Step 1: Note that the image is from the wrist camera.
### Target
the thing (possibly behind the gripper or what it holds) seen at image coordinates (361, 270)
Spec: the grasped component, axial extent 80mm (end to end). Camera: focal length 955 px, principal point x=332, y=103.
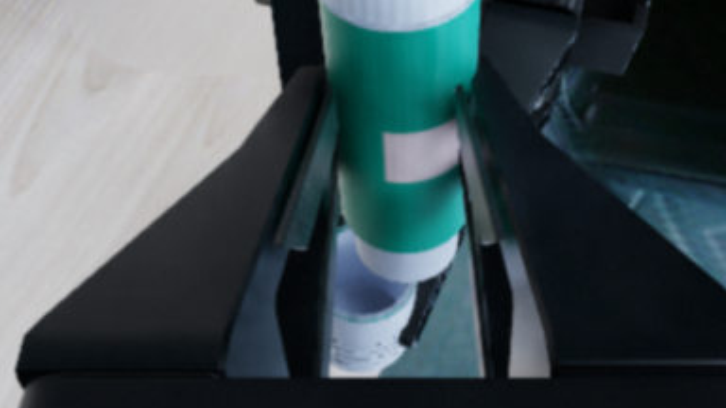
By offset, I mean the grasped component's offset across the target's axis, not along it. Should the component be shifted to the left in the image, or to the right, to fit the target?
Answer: It should be shifted to the left.

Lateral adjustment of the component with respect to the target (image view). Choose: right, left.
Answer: Left

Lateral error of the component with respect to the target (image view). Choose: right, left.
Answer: Right

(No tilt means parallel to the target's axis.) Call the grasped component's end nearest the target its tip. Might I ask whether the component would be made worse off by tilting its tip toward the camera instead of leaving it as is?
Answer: Yes

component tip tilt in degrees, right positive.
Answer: 4

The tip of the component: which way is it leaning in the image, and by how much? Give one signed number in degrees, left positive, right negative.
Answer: -4°

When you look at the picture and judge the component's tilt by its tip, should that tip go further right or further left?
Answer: The tip should go further left.

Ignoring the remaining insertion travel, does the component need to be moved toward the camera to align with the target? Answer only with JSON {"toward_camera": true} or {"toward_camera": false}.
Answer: {"toward_camera": false}

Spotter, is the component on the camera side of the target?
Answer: Yes

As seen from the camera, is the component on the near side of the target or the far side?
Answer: near
